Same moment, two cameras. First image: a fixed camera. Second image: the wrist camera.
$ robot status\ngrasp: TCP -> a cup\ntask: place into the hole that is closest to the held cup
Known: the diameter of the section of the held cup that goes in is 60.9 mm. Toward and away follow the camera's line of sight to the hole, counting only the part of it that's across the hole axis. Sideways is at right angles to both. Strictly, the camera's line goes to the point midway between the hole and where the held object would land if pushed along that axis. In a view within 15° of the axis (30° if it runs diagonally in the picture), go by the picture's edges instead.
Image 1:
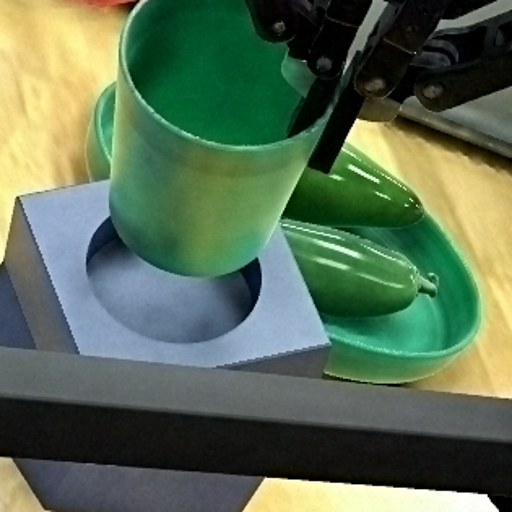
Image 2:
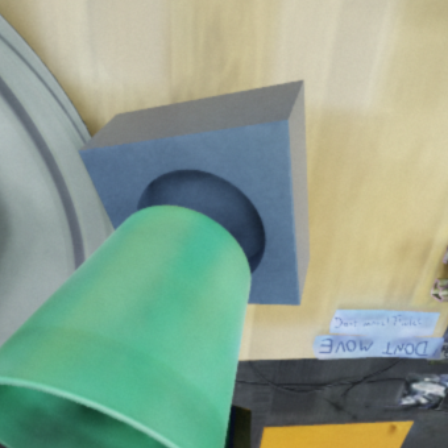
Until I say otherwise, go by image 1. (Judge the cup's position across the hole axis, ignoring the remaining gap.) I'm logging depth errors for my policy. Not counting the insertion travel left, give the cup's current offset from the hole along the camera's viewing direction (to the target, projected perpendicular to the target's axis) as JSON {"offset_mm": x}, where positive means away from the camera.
{"offset_mm": 5.0}

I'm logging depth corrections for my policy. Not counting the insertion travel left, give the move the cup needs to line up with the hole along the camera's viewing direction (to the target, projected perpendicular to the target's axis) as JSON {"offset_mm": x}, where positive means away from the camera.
{"offset_mm": -5.0}
